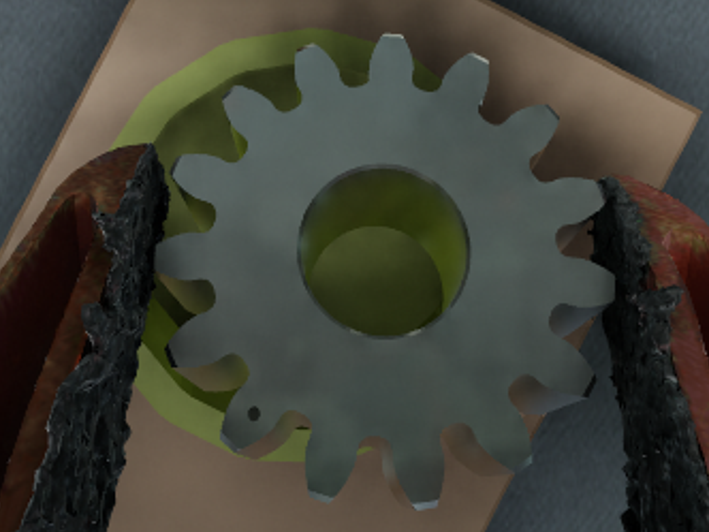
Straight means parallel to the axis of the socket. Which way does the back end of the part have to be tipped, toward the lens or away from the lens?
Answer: Away from the lens
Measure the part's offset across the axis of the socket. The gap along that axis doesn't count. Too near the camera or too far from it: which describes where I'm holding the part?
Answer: Too far from it.
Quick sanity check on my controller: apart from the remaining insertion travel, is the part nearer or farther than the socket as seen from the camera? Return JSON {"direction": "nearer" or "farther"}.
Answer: {"direction": "farther"}
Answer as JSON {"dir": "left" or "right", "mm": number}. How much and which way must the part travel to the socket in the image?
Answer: {"dir": "left", "mm": 7.1}
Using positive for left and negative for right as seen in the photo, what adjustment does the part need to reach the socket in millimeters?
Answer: +7.1 mm
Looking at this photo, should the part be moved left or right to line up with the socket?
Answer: It should be moved left.
